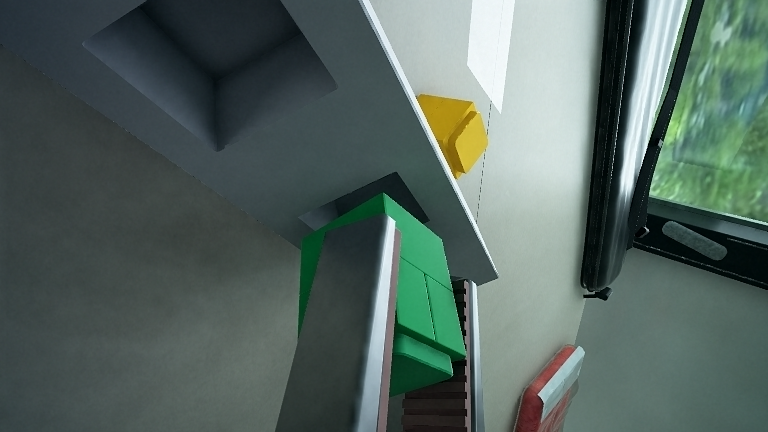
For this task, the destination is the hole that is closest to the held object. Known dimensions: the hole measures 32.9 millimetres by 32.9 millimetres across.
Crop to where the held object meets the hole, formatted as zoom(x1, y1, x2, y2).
zoom(270, 130, 490, 350)
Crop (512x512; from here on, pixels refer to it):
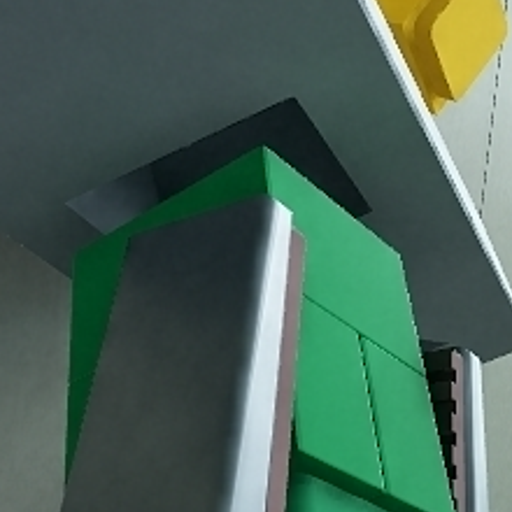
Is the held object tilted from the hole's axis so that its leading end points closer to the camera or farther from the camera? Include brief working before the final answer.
Leading end at (241, 254)
10 mm back along its center line: (246, 318)
If it were straight, that would be at (258, 319)
The difference has a component of 3.3 px closer to the camera
At about 3.49 px/mm, that's 3.3 / 3.49 = 0.9 mm
Its back end leans asin(0.9 / 10) = 5° that way, so its leading end points farther from the camera
Answer: Farther
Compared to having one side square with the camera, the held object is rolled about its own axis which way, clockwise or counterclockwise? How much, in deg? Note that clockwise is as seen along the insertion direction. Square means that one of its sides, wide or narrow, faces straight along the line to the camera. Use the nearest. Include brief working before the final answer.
Across its leading end, its midline runs from (153, 300) to (338, 204)
Square to the camera, that would run from (123, 265) to (357, 244)
So it's rolled about 35° counterclockwise
Answer: Counterclockwise, 35°
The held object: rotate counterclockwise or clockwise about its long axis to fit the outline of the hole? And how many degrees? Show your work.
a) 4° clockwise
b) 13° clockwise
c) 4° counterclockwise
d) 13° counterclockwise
Across its leading end, its midline runs from (153, 300) to (338, 204)
Matched to the hole, that would run from (137, 289) to (351, 218)
So it's rolled about 13° counterclockwise
Answer: b
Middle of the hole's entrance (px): (229, 207)
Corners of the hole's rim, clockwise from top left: (64, 202), (294, 95), (373, 211), (179, 294)
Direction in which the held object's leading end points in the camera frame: [-0.09, -0.78, 0.62]
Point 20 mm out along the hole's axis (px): (263, 333)
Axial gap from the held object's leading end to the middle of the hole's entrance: 7.6 mm
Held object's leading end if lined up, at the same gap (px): (242, 253)
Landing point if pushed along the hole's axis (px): (228, 209)
